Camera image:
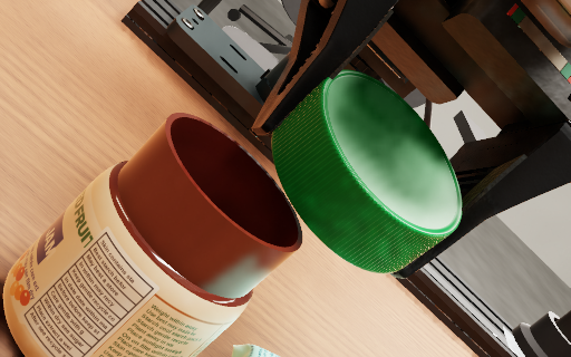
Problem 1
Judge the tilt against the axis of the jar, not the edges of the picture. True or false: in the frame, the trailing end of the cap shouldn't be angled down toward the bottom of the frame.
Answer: True

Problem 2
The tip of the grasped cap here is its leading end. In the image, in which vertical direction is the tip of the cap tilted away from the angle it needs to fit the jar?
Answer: Up

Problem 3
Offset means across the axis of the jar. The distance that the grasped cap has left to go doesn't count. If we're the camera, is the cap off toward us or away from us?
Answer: away from us

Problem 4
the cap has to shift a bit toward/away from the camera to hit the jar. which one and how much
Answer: toward, 33.7 mm

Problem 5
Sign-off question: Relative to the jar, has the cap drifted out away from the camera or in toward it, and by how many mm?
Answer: Out away from the camera, 33.7 mm

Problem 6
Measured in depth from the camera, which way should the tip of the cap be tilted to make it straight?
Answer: Toward the camera

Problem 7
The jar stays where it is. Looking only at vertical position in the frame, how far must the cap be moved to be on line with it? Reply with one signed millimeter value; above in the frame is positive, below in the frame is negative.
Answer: +26.6 mm

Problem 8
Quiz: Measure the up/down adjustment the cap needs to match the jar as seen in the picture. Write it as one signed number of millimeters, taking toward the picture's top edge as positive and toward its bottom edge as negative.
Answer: +26.6 mm

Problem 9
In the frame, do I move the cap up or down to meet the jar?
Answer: up
